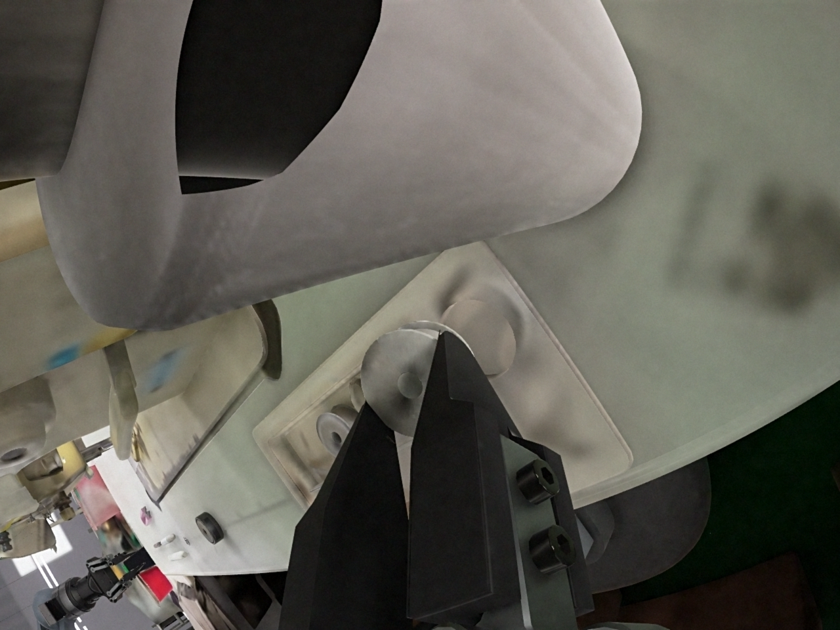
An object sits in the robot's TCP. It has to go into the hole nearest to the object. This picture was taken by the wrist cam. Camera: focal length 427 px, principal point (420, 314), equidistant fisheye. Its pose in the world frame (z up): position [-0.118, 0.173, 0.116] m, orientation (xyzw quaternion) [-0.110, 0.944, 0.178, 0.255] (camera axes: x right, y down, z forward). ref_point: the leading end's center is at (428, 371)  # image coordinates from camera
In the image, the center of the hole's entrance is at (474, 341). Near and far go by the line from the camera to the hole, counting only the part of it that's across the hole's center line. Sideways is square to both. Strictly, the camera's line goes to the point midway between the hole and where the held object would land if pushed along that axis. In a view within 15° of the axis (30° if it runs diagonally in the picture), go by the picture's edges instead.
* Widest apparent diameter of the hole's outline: 87 px
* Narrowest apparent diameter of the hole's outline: 73 px
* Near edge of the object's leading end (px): (466, 341)
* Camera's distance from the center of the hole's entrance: 13.6 cm
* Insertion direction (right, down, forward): [0.52, -0.28, 0.81]
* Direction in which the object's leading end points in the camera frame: [0.41, -0.18, 0.89]
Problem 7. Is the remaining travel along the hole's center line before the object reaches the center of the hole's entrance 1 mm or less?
No
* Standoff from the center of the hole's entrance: 34.5 mm
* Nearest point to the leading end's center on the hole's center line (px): (417, 387)
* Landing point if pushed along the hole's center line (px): (484, 328)
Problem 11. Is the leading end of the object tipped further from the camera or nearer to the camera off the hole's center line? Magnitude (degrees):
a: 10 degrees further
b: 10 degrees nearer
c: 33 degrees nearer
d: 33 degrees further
a
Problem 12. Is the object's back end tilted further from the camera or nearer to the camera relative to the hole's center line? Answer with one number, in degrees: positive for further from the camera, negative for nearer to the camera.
-10
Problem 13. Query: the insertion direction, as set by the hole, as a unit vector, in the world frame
[0.00, 0.00, -1.00]
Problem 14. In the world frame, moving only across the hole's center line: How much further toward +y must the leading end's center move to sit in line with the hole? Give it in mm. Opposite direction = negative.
5.5
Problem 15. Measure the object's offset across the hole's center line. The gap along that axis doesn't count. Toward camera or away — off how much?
5.9 mm toward the camera.
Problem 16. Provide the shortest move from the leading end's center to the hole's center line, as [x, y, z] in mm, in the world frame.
[2.4, 5.5, 0.0]
